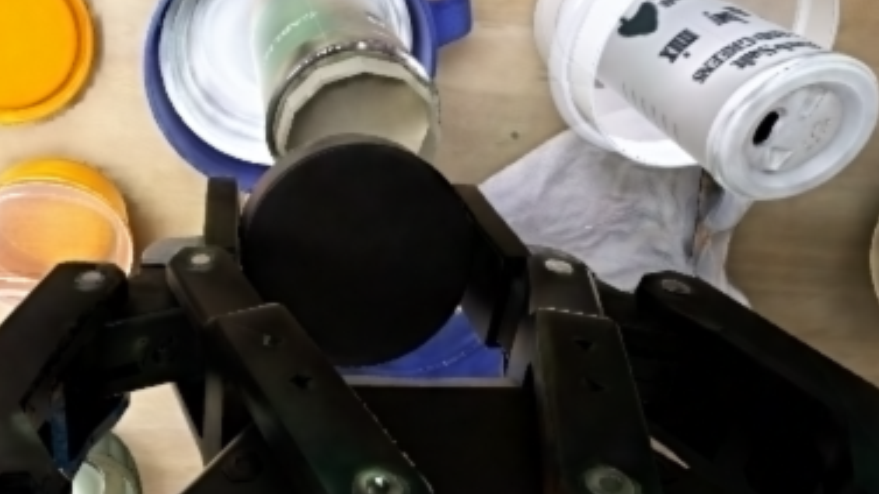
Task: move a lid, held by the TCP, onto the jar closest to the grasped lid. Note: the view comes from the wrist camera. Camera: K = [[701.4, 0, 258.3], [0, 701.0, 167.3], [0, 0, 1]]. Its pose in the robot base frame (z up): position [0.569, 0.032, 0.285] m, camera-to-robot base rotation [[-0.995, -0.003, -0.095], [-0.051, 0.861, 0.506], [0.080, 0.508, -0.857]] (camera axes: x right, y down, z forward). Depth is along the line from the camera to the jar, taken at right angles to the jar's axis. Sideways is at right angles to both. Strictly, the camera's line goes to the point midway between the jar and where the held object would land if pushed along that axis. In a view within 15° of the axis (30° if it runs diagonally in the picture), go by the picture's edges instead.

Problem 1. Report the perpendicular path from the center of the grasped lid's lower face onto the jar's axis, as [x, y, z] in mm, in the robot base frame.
[-10.0, -5.8, 0.0]
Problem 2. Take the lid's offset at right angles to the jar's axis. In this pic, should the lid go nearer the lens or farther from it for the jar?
Nearer
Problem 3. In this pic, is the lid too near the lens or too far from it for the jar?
Too far
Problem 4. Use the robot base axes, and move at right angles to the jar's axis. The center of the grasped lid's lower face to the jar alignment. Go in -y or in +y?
-y
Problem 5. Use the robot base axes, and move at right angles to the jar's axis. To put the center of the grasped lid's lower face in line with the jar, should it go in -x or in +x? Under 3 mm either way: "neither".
-x
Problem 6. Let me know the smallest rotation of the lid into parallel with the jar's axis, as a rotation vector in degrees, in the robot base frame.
[-19, -2, 0]
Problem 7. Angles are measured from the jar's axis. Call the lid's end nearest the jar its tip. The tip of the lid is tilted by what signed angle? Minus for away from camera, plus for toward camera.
-19°
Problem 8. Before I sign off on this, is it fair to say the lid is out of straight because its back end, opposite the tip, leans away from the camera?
No
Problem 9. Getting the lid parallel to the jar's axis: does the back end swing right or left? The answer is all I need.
left
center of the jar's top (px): [360, 143]
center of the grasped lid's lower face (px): [347, 242]
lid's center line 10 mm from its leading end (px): [356, 255]
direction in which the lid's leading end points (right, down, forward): [-0.06, -0.19, 0.98]
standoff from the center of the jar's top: 36.5 mm
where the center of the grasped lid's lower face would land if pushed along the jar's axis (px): [322, 161]
